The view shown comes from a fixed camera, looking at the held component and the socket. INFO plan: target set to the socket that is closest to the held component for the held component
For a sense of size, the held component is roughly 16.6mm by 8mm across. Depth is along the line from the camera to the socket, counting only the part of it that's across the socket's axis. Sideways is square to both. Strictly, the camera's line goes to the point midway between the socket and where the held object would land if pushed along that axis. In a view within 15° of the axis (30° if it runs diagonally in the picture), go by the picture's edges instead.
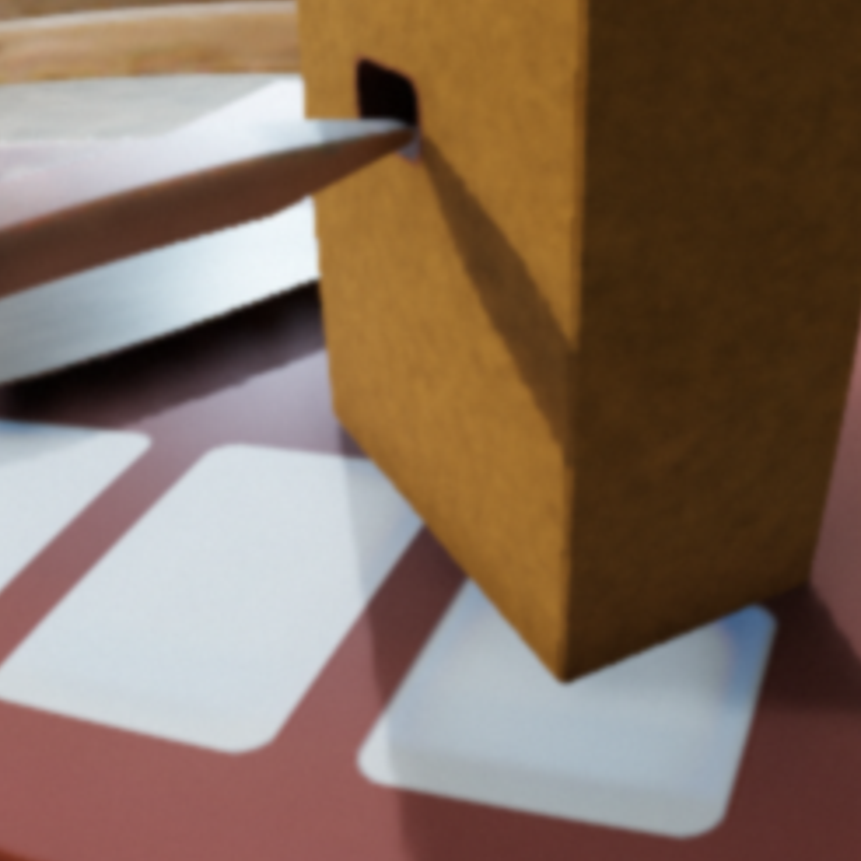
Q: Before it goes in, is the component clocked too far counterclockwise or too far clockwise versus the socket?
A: clockwise
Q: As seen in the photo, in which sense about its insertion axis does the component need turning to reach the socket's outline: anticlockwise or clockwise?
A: anticlockwise
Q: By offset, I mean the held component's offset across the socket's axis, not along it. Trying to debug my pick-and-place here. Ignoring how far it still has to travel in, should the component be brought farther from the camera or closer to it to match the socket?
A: Farther
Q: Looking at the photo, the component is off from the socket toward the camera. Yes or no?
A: Yes
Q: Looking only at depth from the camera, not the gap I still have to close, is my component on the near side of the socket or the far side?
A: It's on the near side.
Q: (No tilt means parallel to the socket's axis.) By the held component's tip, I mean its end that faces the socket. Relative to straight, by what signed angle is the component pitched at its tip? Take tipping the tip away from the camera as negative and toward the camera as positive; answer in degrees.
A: -5°
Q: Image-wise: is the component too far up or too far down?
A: Too far down
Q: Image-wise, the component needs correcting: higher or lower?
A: Higher
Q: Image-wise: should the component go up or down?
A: Up
